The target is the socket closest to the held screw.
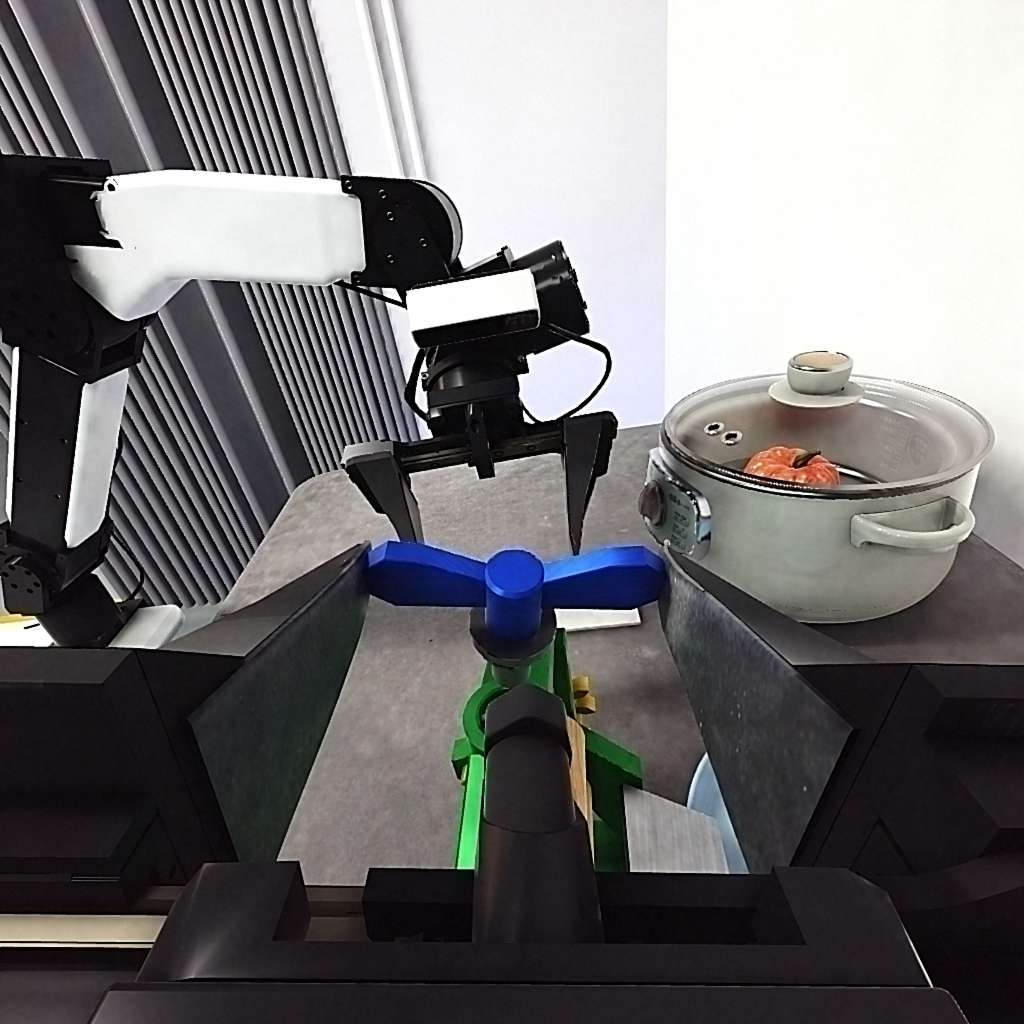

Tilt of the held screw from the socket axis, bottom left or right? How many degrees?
Left, 6°
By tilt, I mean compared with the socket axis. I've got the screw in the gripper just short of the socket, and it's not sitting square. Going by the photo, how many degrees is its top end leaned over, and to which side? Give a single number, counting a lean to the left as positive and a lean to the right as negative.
-6°
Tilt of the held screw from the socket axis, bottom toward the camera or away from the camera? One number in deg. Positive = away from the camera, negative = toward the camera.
16
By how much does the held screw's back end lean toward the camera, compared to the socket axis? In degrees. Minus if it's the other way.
16
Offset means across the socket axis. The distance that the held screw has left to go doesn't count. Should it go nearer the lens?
Yes
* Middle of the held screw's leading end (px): (511, 672)
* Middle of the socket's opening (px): (507, 711)
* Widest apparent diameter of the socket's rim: 62 px
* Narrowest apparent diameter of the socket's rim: 52 px
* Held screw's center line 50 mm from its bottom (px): (514, 576)
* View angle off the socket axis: 38°
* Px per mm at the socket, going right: 3.1
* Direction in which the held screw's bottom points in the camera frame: [-0.02, 0.69, 0.72]
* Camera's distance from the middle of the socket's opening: 18.3 cm
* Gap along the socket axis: 15.2 mm
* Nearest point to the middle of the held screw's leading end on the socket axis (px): (500, 680)
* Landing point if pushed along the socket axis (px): (517, 703)
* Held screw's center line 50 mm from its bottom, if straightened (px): (483, 543)
